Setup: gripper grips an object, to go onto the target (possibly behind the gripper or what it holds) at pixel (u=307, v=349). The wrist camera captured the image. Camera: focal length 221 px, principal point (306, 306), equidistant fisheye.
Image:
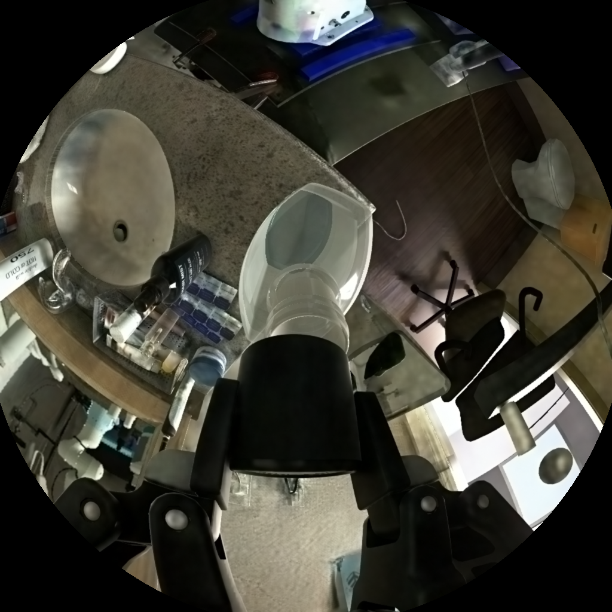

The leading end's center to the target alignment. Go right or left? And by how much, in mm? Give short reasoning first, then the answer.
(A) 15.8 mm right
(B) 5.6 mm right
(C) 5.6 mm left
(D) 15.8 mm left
Leading end at (294, 367), target at (307, 349)
Gap along the axis ≈ 7.3 mm
Pushed straight on, it lands at (294, 354)
Its miss has a component of 13.7 px left
Scale that way ≈ 2.46 px/mm
Offset = 13.7 / 2.46 = 5.6 mm
Answer: B

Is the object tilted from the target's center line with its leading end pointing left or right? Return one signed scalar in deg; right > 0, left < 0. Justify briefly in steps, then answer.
Leading end at (294, 367)
30 mm back along its center line: (294, 444)
If it were straight, that would be at (296, 437)
The difference has a component of 3.7 px left
At about 3.26 px/mm, that's 3.7 / 3.26 = 1.1 mm
Its rear end leans asin(1.1 / 30) = 2° that way, so its leading end points right
Answer: 2

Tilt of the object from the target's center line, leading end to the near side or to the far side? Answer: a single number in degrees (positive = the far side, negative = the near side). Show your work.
If it were straight, the object would be seen about 46° from end-on
It's seen about 59° from end-on
Its rear end leans 59 - 46 = 13° to the far side, so its leading end points to the near side
Answer: -13

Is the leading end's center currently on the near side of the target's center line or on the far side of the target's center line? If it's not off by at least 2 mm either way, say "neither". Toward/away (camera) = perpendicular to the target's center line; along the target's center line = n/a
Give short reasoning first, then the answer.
Leading end at (294, 367), target at (307, 349)
Gap along the axis ≈ 7.3 mm
Pushed straight on, it lands at (294, 354)
Its miss has a component of 4.5 px to the far side
Scale that way ≈ 1.8 px/mm
Offset = 4.5 / 1.8 = 2.5 mm
Answer: Far side
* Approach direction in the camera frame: [-0.05, -0.51, 0.86]
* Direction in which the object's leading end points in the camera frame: [-0.02, -0.68, 0.73]
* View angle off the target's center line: 42°
